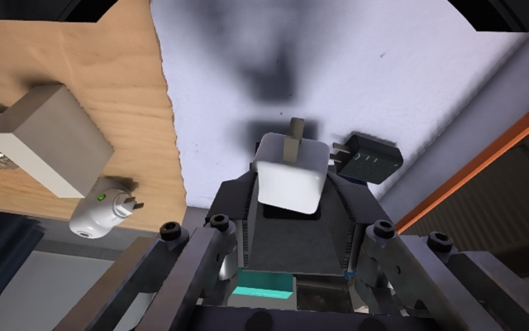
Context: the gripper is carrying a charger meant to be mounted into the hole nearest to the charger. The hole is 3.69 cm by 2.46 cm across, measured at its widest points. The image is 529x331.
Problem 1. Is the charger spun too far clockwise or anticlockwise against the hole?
clockwise
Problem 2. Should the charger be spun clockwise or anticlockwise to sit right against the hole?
anticlockwise
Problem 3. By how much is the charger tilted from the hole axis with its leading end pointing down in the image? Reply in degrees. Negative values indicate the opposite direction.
17
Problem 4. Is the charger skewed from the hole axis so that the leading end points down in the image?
Yes
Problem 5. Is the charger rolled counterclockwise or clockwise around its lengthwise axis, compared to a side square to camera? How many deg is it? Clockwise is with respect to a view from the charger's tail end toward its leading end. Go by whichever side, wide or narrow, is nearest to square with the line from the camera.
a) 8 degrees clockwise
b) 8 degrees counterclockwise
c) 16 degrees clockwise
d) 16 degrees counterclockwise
a
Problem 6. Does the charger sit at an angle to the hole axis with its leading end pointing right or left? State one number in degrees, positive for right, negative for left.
-1
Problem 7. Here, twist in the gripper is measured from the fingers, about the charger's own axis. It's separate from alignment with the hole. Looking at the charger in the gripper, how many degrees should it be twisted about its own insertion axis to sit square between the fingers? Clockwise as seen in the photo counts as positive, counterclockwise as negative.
-13°
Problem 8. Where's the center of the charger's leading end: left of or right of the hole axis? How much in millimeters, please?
Left, 2.9 mm
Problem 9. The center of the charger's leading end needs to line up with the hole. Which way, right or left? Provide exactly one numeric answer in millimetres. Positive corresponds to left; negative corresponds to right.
-2.9
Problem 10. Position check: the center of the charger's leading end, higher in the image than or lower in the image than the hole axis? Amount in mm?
Higher, 0.7 mm
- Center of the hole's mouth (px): [291, 200]
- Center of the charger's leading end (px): [288, 193]
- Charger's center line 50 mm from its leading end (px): [294, 132]
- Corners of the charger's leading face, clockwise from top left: [267, 174], [317, 185], [311, 216], [257, 202]
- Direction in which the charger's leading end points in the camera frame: [0.02, 0.63, 0.78]
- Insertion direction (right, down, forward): [0.04, 0.38, 0.92]
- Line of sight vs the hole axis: 15 degrees
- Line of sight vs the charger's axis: 33 degrees
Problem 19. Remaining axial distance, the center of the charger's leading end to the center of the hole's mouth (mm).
Unclear when looking along the axis: probably 0 to 17 mm. A side view would help.
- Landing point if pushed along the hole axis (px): [287, 199]
